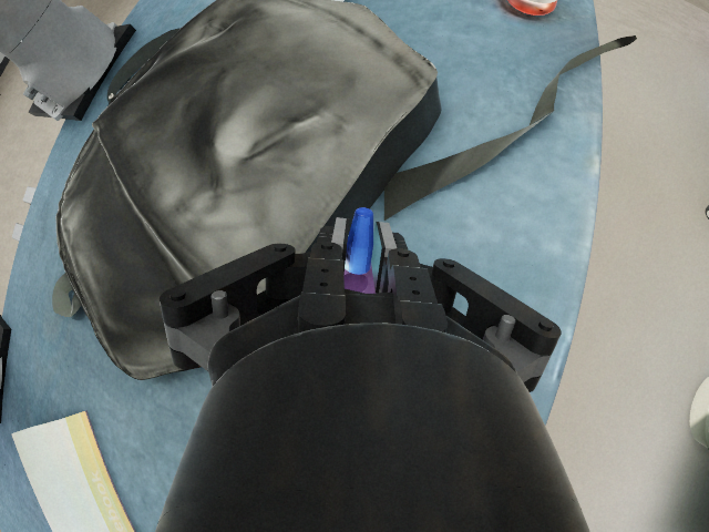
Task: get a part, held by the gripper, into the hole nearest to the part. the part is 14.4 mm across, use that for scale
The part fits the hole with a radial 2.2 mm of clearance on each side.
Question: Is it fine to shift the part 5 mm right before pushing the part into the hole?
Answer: Not yet. That move goes the wrong way. Swing the part's back end 16 degrees left, pivoting on its leading end. Shift the part 5 mm left. Then slide it straight in.
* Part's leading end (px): (357, 266)
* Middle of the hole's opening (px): (351, 283)
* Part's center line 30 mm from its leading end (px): (363, 217)
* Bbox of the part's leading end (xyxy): [343, 258, 370, 274]
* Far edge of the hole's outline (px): (349, 273)
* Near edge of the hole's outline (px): (354, 295)
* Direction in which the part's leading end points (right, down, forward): [-0.10, 0.80, 0.59]
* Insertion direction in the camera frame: [0.16, 0.76, 0.63]
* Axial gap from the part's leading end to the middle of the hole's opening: 13 mm
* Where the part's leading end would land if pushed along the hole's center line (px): (360, 283)
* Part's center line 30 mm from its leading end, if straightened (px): (347, 219)
